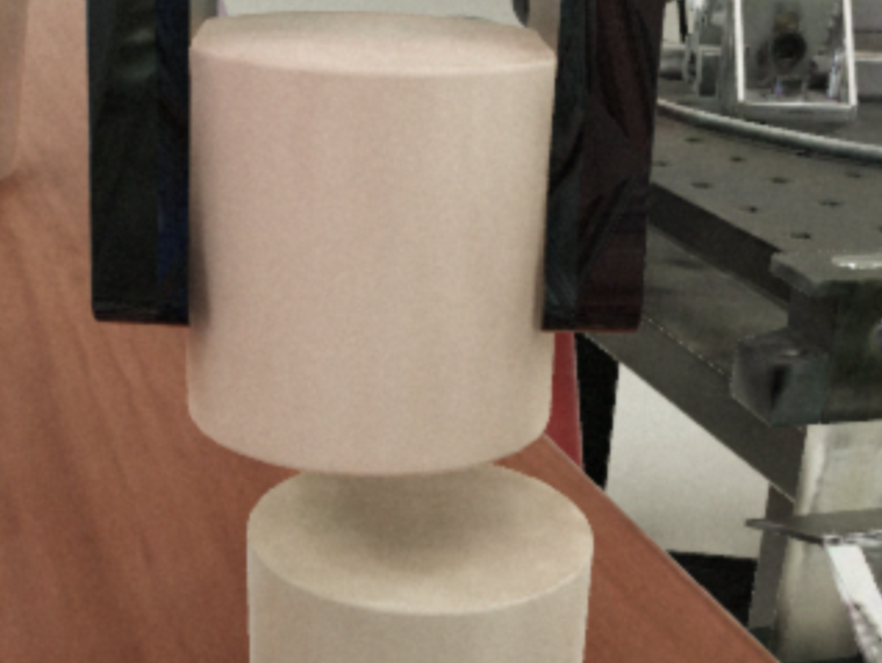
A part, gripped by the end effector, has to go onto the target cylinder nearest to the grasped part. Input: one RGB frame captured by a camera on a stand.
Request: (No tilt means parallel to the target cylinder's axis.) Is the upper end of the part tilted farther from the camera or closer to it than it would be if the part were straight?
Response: farther

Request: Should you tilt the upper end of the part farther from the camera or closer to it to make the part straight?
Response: closer
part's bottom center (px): (369, 408)
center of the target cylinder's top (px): (419, 522)
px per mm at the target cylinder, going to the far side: 5.4
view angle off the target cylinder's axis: 63°
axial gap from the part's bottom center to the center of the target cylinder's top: 10.0 mm
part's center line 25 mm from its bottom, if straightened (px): (378, 96)
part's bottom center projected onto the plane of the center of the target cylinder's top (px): (366, 519)
